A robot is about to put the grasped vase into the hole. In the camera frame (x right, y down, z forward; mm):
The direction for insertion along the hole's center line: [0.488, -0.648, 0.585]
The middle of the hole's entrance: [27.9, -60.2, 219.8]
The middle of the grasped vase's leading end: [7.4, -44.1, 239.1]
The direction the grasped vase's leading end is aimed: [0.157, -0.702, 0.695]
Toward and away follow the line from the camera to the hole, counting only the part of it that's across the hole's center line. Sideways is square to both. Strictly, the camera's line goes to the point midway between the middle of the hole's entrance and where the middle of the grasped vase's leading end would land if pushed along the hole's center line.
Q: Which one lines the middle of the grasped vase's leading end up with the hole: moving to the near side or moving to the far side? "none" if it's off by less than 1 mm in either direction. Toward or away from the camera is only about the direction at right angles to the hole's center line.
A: near side
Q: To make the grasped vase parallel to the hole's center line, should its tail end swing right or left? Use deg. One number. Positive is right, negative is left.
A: -16
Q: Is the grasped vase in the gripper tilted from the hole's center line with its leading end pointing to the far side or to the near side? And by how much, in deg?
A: far side, 13°
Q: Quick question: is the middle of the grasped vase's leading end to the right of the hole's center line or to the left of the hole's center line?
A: left
